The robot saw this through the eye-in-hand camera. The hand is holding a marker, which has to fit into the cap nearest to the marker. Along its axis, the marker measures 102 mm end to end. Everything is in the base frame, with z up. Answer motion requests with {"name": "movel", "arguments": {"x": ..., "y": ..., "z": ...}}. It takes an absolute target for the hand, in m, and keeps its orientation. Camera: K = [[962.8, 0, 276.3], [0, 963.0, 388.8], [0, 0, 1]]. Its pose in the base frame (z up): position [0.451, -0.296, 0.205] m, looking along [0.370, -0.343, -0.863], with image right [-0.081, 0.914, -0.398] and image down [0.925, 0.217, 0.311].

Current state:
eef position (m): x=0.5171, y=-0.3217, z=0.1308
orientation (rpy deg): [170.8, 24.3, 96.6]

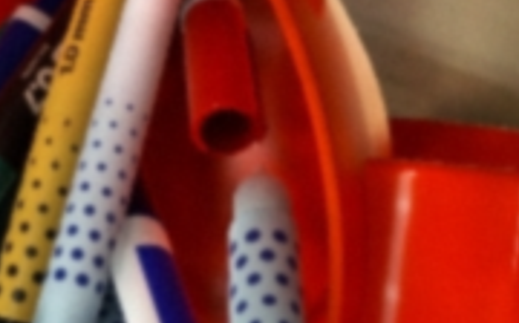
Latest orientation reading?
[170.8, 24.3, 96.6]

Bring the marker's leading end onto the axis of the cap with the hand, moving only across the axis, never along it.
{"name": "movel", "arguments": {"x": 0.5227, "y": -0.3264, "z": 0.1297}}

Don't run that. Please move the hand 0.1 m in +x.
{"name": "movel", "arguments": {"x": 0.6171, "y": -0.3217, "z": 0.1308}}
